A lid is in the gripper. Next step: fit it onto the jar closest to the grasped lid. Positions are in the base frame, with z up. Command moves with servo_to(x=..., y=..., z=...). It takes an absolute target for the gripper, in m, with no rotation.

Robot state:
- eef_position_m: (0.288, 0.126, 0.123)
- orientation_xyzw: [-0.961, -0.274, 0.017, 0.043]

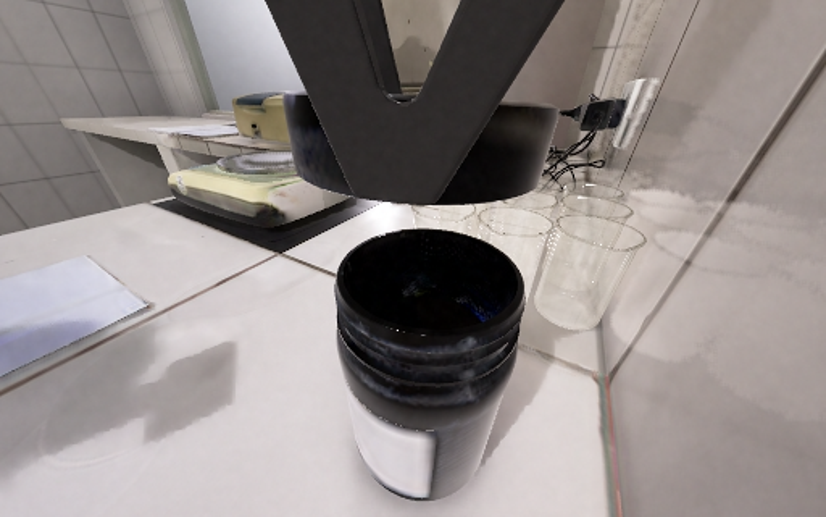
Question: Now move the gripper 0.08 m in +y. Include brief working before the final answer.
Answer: Now at (0.288, 0.126, 0.123)
Move by (0.000, 0.080, 0.000)
x: 0.288 + 0.000 = 0.288
y: 0.126 + 0.080 = 0.206
z: 0.123 + 0.000 = 0.123
Answer: servo_to(x=0.288, y=0.206, z=0.123)
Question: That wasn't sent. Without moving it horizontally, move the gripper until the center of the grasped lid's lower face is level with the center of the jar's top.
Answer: servo_to(x=0.288, y=0.126, z=0.095)
